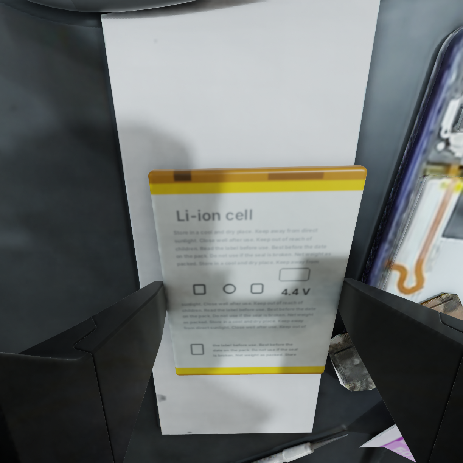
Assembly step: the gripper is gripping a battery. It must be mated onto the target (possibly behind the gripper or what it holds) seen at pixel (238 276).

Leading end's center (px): x=251, y=286
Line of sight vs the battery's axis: 37.3°
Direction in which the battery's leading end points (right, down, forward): [0.00, -0.47, 0.88]
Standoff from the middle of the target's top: 27 mm
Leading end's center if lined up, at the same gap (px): x=242, y=310
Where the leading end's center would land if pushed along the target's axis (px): x=245, y=255
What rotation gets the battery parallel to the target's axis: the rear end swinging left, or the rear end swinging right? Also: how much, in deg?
1.5° right
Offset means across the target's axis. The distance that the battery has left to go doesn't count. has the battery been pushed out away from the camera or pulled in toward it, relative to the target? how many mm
pulled in toward the camera, 10 mm
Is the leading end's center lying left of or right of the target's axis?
Right
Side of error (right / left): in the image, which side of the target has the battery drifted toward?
Right
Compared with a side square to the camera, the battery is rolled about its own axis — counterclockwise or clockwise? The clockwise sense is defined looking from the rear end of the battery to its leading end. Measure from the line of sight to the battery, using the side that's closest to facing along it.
Clockwise
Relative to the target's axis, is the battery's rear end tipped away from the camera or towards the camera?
Away
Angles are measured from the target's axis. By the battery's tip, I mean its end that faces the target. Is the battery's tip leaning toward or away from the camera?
It's leaning toward the camera.
